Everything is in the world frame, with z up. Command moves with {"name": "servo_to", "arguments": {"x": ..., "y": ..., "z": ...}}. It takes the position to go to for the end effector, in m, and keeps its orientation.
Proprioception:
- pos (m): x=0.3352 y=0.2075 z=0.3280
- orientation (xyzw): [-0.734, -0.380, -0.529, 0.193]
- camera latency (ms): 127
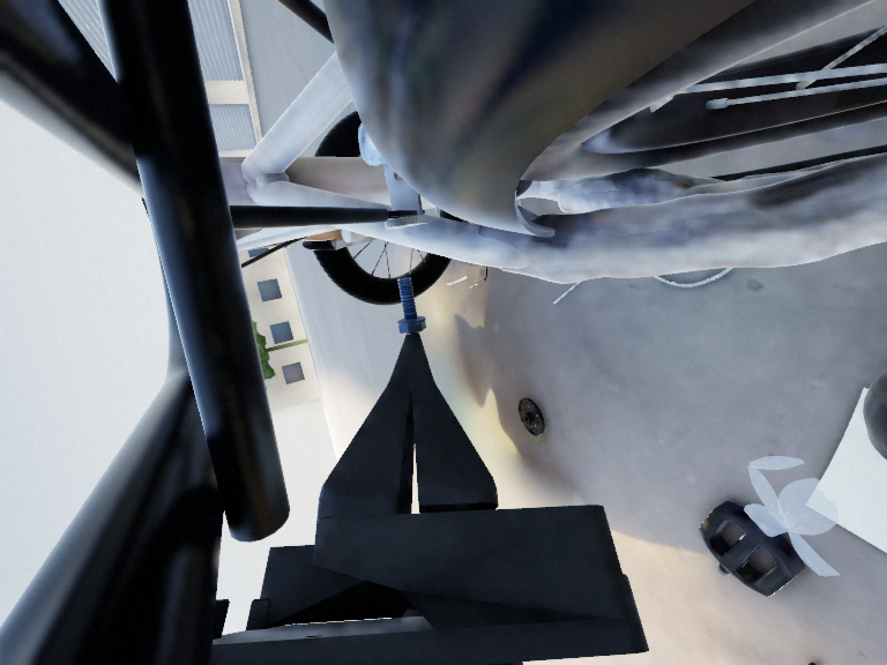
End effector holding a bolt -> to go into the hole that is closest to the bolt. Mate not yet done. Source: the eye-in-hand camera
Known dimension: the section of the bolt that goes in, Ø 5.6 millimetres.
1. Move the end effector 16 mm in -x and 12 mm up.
{"name": "servo_to", "arguments": {"x": 0.3192, "y": 0.2075, "z": 0.3400}}
